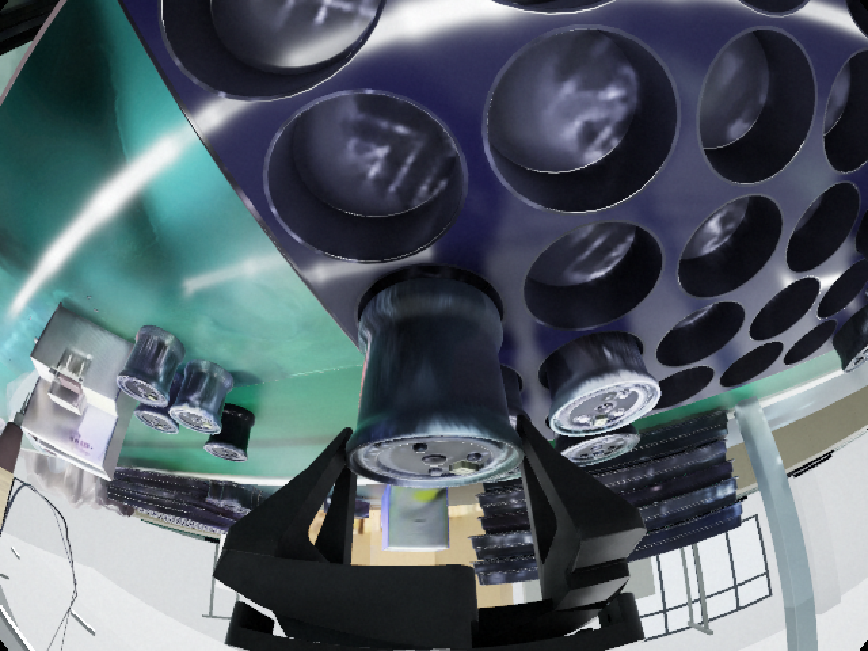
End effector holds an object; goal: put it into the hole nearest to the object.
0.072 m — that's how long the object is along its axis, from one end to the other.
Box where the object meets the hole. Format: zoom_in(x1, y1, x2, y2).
zoom_in(250, 200, 560, 510)
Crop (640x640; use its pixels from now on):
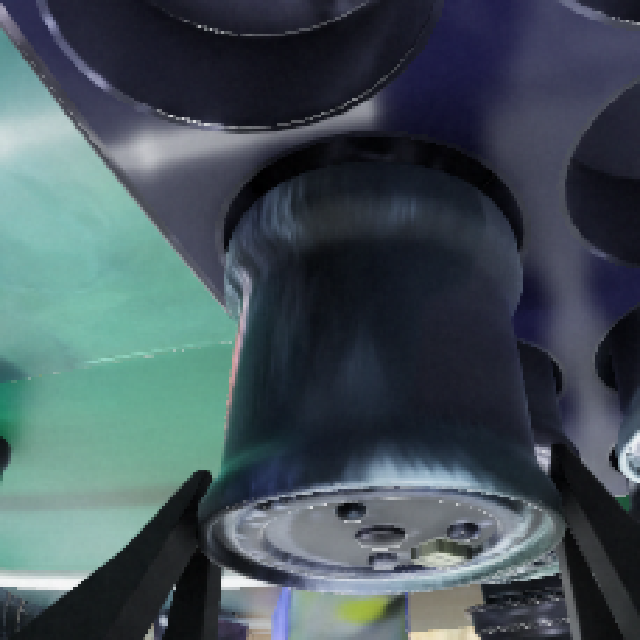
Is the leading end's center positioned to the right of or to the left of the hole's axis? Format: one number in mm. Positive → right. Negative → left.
0
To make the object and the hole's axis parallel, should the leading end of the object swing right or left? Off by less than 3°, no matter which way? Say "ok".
ok
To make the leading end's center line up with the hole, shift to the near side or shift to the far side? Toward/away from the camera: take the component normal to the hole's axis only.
near side
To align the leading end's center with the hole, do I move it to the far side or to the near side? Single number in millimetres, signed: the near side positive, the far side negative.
3
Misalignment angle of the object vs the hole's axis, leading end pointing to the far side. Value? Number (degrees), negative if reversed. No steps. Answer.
0
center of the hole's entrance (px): [373, 247]
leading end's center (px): [372, 263]
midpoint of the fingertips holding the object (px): [380, 478]
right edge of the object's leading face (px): [514, 260]
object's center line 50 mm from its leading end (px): [378, 450]
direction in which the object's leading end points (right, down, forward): [-0.03, -0.77, 0.63]
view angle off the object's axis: 51°
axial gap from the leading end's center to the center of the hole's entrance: 2 mm
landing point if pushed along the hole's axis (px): [372, 255]
